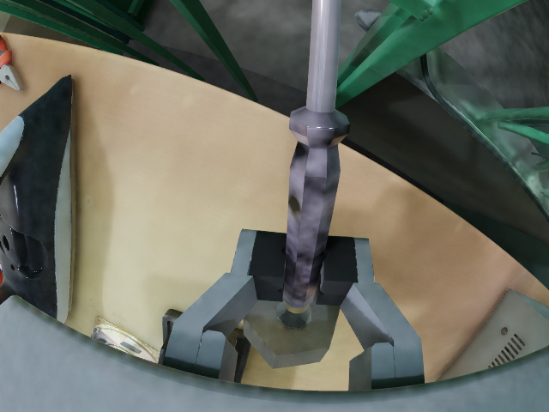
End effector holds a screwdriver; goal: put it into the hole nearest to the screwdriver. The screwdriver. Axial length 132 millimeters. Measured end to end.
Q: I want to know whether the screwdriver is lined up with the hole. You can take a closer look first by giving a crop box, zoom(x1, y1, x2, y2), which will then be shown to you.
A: zoom(210, 200, 370, 360)
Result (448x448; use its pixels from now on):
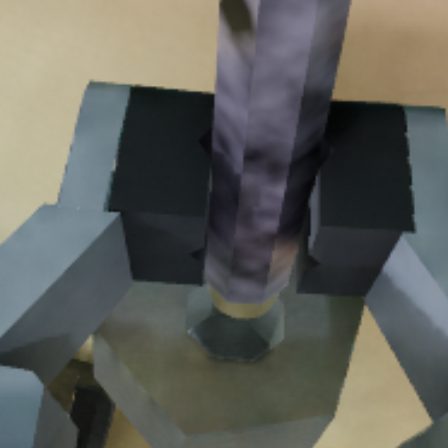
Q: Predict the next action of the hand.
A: Swing the screwdriver's rear end 3.2 deg right and 4.7 deg farther from the camera, pivoting on its leading end. Then push it straight in.
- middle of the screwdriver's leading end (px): (243, 290)
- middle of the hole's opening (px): (235, 316)
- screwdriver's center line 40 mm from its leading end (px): (272, 93)
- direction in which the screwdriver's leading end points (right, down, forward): [0.00, 0.78, 0.63]
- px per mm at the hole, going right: 6.6
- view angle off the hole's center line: 31.3 deg
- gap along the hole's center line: 8.7 mm
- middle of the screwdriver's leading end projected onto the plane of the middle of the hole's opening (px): (234, 320)
